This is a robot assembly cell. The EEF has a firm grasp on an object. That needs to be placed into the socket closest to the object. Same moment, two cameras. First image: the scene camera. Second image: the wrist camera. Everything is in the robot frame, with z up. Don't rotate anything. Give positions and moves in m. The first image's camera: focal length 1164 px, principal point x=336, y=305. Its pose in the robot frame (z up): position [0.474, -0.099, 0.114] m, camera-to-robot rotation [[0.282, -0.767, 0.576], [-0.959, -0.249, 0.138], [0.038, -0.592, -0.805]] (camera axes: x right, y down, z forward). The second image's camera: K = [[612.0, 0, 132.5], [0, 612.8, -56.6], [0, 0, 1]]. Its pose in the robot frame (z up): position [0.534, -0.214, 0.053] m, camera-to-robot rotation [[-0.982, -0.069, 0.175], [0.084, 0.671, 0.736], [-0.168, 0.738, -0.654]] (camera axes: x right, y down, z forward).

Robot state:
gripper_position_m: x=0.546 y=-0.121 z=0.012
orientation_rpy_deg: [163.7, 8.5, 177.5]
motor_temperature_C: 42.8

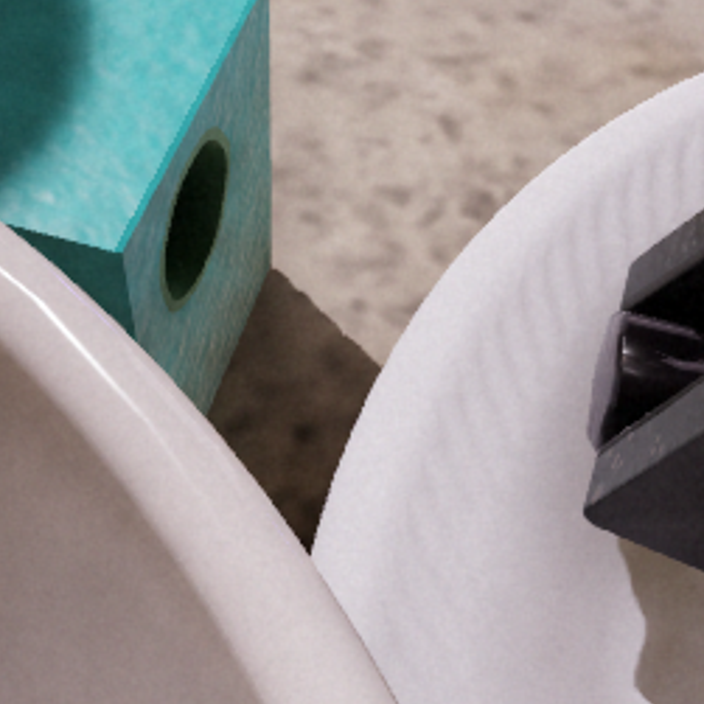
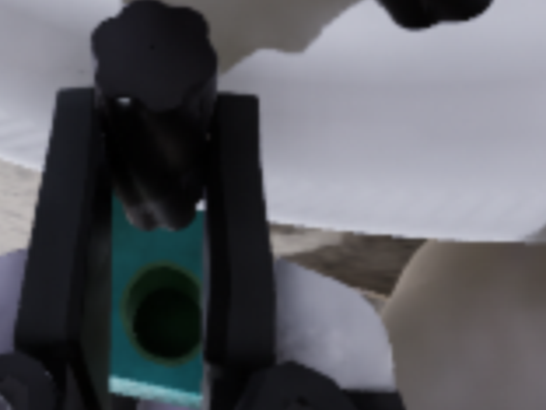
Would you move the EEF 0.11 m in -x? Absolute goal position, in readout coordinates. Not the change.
x=0.436 y=-0.121 z=0.012
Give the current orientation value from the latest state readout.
[163.7, 8.5, 177.5]
